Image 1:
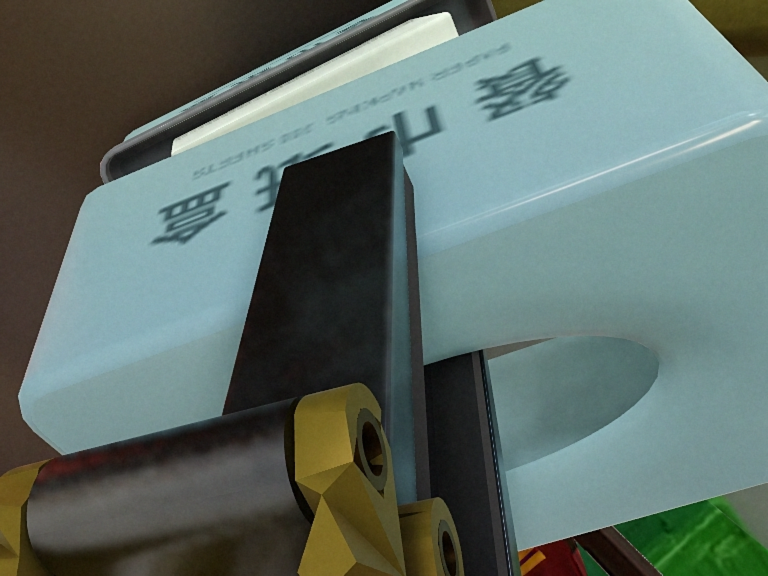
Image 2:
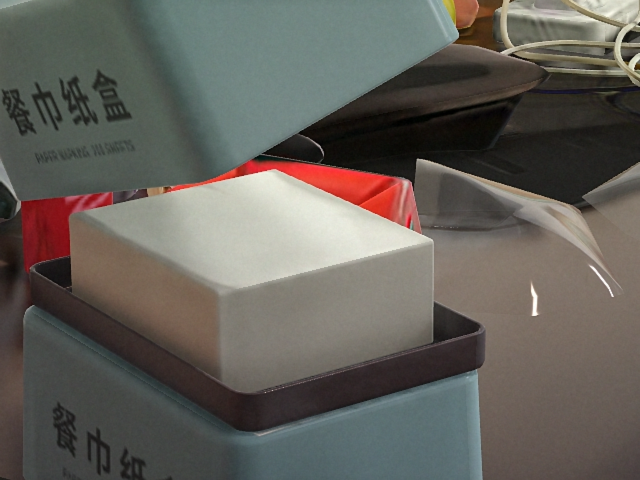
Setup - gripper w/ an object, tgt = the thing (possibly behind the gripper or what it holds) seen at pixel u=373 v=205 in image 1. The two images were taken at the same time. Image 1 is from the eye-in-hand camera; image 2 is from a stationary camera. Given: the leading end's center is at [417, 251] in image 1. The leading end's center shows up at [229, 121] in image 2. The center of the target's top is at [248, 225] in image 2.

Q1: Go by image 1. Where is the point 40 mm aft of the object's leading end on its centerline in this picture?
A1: [436, 346]
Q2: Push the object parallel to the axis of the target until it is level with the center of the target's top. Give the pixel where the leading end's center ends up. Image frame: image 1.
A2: [381, 223]
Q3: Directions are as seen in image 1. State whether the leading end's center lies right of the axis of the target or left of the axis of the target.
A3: Right
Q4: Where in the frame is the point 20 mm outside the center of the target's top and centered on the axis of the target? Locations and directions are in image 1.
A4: [388, 216]
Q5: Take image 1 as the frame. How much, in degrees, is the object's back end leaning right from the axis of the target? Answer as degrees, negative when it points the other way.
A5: -9
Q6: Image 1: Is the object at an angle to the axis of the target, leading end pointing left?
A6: No
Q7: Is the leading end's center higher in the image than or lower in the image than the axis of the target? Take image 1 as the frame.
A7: Lower
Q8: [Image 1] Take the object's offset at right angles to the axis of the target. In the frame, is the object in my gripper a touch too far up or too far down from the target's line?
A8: down
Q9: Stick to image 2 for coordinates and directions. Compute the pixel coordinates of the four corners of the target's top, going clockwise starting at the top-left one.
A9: [66, 212], [275, 167], [436, 238], [216, 293]
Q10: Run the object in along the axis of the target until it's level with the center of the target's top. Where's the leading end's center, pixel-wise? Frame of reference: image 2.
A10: [231, 229]
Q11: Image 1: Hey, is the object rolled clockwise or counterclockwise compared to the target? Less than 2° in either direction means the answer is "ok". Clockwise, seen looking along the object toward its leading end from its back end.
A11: ok
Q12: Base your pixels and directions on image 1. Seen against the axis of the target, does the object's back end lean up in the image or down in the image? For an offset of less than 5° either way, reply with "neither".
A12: Down
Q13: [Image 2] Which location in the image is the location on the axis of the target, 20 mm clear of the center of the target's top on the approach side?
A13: [247, 172]
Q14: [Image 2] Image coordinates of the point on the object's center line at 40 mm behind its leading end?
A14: [181, 18]
